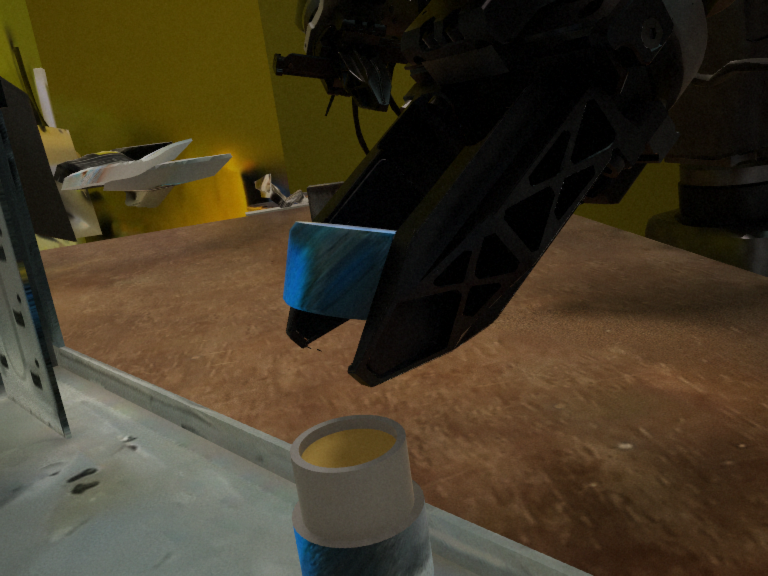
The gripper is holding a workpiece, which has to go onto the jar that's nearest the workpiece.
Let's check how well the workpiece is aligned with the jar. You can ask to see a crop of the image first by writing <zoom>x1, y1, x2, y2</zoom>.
<zoom>210, 60, 640, 490</zoom>
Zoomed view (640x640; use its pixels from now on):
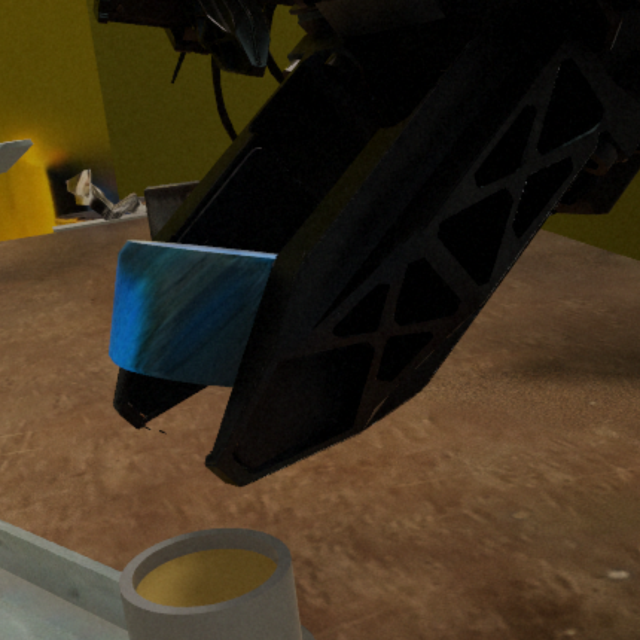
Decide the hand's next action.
Tilt the workpiece's tail end 14° left and 8° towards the camera, pivoting on its lower end. Shift the workpiece 6 mm left and 9 mm towards the camera. Then guide it straight on.
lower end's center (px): [214, 369]
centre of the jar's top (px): [205, 567]
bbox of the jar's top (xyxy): [118, 528, 291, 614]
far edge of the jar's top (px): [201, 529]
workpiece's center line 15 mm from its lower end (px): [224, 274]
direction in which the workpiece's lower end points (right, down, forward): [-0.11, 0.99, 0.11]
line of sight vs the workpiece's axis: 82°
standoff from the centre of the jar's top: 29 mm
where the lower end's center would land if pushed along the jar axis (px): [239, 536]
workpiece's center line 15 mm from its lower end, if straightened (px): [201, 276]
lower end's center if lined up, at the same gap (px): [177, 392]
